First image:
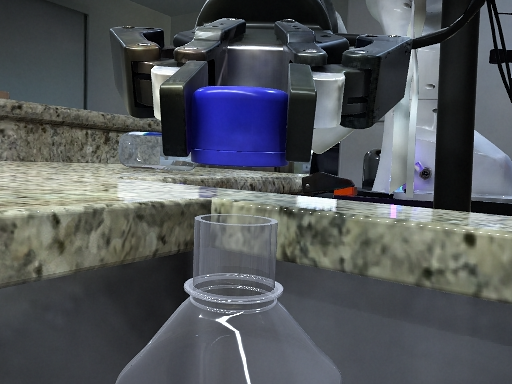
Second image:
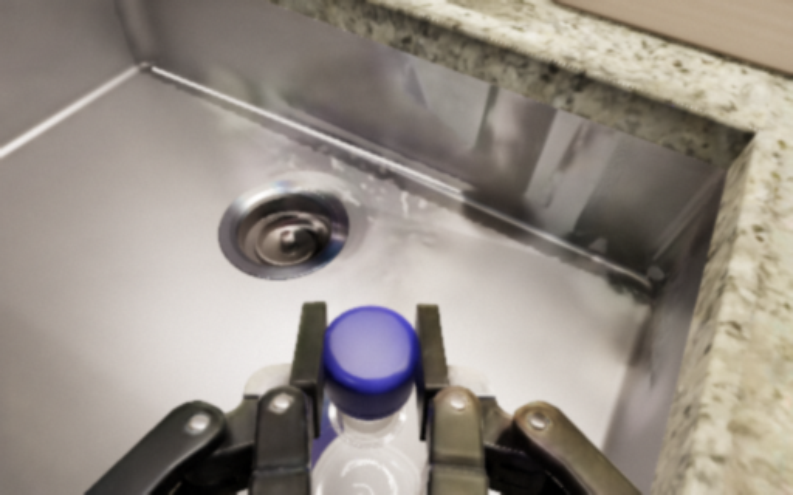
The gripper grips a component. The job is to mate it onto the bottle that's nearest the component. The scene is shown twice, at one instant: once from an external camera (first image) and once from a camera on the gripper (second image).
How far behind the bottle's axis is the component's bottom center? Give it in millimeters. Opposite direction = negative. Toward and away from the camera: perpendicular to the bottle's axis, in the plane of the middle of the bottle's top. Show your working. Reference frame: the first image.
The first image: bottom at [239, 163], bottle at [236, 219]
The second image: bottom at [369, 376], bottle at [369, 388]
Let g be the gap along the axis, d the offset away from the first image's camera, and s the offset to the right in the first image
s ≈ 0.2 mm
In the first image it looks 17.3 mm out along the axis: 0.99 g + 0.13 d = 17.3
In the second image it looks 3.6 mm out along the axis: 0.37 g - 0.92 d - 0.09 s = 3.6
Solving: g = 17.1 mm, d = 2.9 mm
Answer: 2.9

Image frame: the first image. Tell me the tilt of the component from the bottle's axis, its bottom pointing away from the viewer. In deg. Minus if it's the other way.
3
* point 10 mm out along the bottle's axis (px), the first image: [238, 186]
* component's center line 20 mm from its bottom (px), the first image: [242, 97]
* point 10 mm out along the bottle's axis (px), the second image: [369, 376]
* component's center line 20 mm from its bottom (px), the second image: [370, 346]
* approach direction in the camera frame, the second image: [-0.05, 0.61, 0.79]
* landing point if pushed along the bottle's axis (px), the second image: [369, 396]
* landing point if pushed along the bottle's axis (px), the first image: [237, 218]

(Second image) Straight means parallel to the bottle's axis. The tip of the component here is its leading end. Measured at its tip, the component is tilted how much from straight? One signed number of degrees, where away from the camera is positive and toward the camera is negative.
-3°
